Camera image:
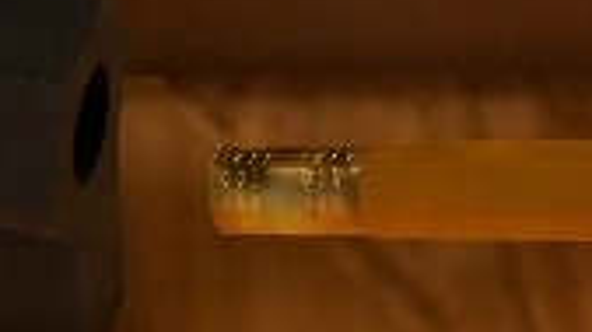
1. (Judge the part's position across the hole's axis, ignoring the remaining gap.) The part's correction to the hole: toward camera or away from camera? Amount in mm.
Toward camera, 2.5 mm.

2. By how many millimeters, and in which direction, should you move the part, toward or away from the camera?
2.5 mm toward the camera

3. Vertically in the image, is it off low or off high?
Low

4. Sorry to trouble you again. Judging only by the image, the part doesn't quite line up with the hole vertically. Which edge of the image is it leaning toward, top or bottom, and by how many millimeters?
Bottom, 3.4 mm

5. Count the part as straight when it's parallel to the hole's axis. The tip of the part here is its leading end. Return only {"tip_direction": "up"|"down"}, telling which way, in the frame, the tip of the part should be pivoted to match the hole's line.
{"tip_direction": "up"}

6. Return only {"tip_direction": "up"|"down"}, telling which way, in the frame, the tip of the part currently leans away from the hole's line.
{"tip_direction": "down"}

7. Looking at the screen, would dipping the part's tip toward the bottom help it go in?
No

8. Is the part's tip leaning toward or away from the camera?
It's leaning away from the camera.

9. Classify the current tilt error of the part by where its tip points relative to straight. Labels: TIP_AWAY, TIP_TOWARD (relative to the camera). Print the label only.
TIP_AWAY

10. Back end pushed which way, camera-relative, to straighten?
Away from the camera.
